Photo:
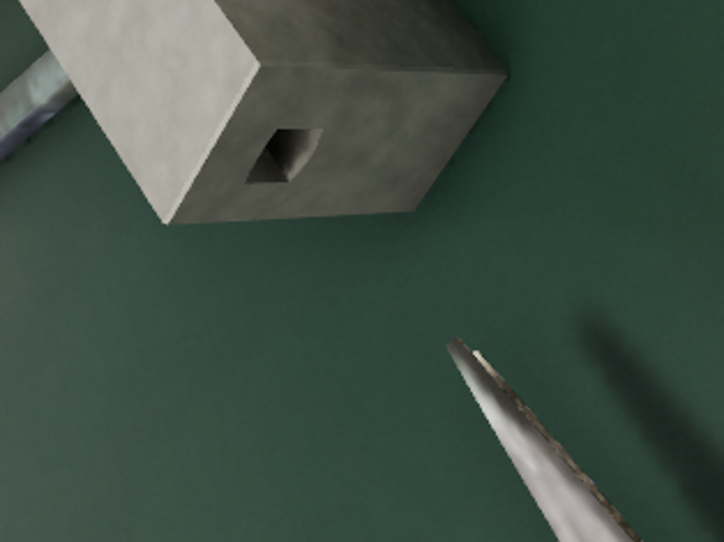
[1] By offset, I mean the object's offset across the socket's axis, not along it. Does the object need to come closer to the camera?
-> Yes.
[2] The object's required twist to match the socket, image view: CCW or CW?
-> CCW
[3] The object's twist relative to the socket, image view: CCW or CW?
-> CW
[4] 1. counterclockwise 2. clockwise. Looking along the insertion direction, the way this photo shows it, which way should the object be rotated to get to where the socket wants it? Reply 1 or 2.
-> 1
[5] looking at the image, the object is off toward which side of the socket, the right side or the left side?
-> the right side
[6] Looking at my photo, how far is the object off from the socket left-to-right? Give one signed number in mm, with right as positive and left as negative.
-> +3.7 mm
